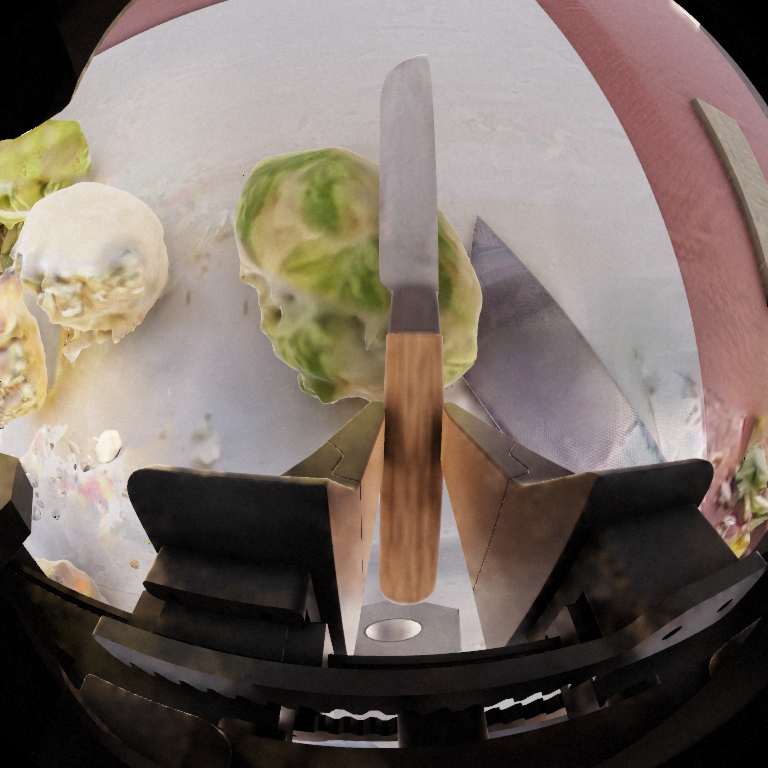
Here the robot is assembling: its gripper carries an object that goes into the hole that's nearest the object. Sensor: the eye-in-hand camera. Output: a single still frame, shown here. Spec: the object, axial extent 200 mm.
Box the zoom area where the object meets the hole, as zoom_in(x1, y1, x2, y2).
zoom_in(230, 420, 570, 760)
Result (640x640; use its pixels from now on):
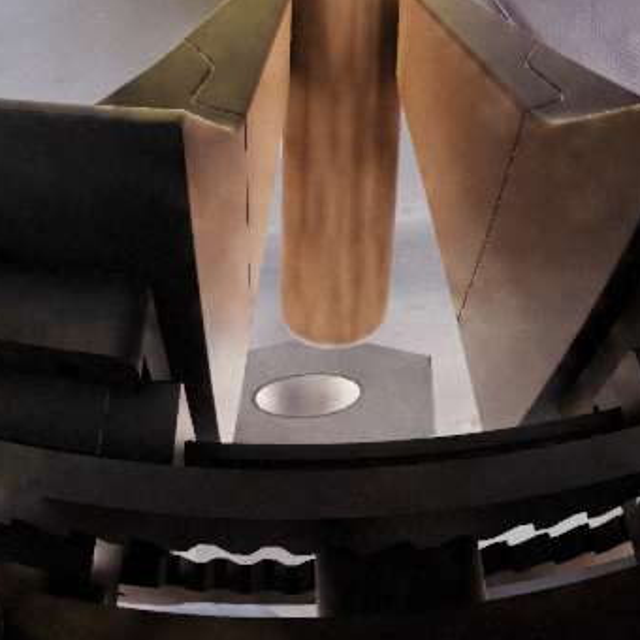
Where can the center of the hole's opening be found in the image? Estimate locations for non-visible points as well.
(307, 394)
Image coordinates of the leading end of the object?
(333, 330)
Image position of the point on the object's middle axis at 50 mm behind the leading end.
(341, 112)
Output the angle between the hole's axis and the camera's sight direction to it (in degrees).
56°
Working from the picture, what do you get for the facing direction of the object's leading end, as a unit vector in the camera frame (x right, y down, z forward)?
[0.00, 0.99, 0.15]
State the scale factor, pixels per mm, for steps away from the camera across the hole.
2.2
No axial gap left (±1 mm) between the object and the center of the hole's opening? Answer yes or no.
No
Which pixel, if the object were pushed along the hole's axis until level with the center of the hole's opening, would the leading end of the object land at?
(340, 420)
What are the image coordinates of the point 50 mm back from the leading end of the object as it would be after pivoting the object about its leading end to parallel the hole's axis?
(312, 94)
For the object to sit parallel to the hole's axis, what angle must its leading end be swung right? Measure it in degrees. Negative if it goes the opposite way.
5
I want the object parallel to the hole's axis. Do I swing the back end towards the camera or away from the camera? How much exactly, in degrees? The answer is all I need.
Away, 15°
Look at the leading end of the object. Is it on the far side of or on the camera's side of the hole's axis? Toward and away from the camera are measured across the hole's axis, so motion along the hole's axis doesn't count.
Camera's side
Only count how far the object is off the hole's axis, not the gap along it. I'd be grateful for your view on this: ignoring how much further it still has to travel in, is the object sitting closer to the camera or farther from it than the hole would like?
closer
